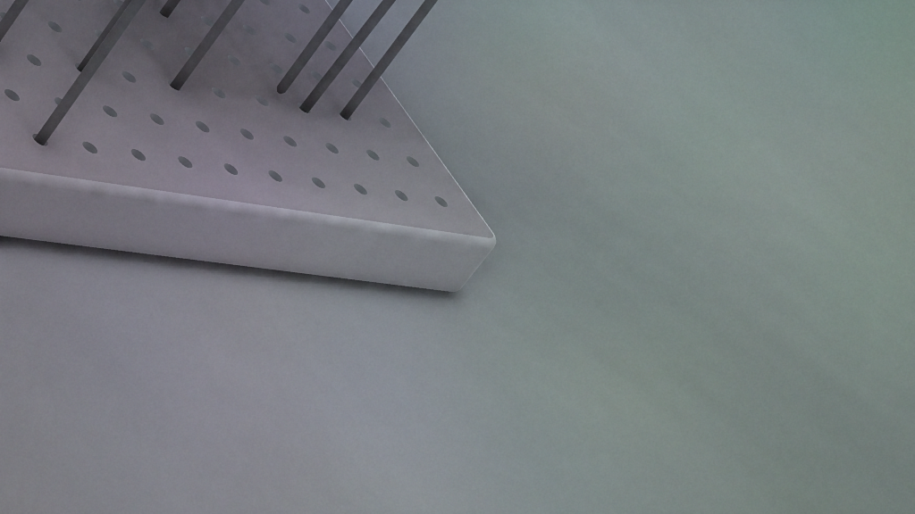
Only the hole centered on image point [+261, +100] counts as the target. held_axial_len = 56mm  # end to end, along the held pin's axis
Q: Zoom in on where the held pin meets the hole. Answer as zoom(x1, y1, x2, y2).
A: zoom(250, 0, 390, 140)
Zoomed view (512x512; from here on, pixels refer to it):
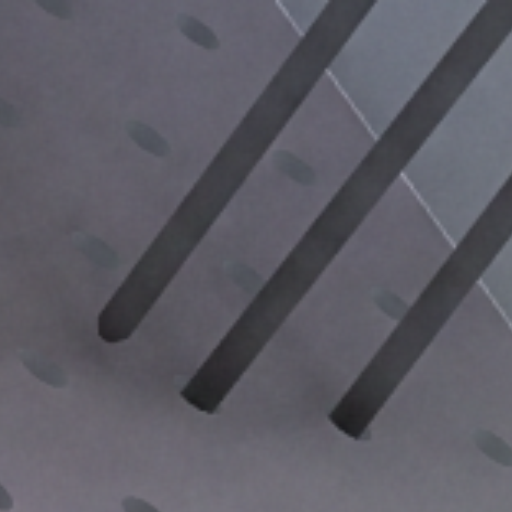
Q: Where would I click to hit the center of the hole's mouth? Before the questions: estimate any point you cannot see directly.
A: (43, 367)
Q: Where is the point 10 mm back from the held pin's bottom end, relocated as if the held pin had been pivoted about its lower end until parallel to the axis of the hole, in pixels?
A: (230, 171)
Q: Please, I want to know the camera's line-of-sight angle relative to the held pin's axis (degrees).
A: 66
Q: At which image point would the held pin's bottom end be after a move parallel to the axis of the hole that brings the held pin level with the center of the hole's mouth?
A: (98, 347)
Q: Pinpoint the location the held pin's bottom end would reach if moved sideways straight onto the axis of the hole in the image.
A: (51, 357)
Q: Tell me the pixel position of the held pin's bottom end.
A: (106, 336)
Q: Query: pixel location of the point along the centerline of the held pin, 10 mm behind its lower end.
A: (228, 170)
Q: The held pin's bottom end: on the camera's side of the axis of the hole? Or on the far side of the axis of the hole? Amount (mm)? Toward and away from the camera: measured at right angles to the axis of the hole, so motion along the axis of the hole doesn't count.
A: 5.4 mm to the far side
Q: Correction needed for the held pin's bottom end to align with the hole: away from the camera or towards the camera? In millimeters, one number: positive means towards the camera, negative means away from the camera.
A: 5.4
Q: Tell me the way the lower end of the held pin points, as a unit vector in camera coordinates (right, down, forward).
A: [-0.56, 0.72, 0.41]
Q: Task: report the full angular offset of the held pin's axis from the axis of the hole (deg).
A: 1
